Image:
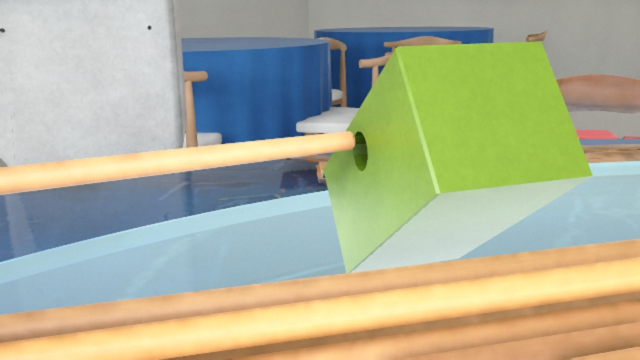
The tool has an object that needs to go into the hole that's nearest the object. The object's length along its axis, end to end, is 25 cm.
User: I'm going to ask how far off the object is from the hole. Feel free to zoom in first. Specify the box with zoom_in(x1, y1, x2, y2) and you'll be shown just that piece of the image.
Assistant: zoom_in(250, 70, 390, 210)
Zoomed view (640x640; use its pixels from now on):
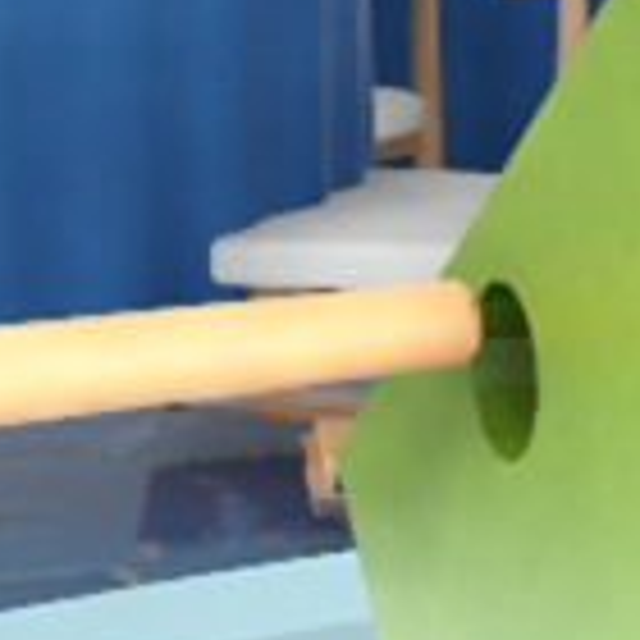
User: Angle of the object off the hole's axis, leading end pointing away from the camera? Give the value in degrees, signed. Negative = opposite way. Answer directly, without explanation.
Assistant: 0
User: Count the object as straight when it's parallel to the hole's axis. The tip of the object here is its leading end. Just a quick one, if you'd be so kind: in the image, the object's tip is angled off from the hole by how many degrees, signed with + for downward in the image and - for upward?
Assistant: -2°
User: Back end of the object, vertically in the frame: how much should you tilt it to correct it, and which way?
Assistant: 2°, up
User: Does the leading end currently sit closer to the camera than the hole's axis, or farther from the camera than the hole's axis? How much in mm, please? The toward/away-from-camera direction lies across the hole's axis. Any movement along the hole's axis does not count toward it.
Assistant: Closer, 0.2 mm
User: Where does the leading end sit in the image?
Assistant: x=470, y=320
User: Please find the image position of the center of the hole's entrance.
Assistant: x=503, y=371
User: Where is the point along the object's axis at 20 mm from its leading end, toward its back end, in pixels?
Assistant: x=152, y=357
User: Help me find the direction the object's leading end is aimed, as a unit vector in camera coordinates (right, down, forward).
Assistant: [0.95, -0.13, 0.29]
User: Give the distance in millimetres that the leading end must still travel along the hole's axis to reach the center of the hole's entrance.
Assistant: 1.9 mm
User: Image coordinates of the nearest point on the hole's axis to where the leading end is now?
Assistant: x=474, y=374
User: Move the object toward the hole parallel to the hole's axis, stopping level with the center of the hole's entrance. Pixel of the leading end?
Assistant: x=500, y=318
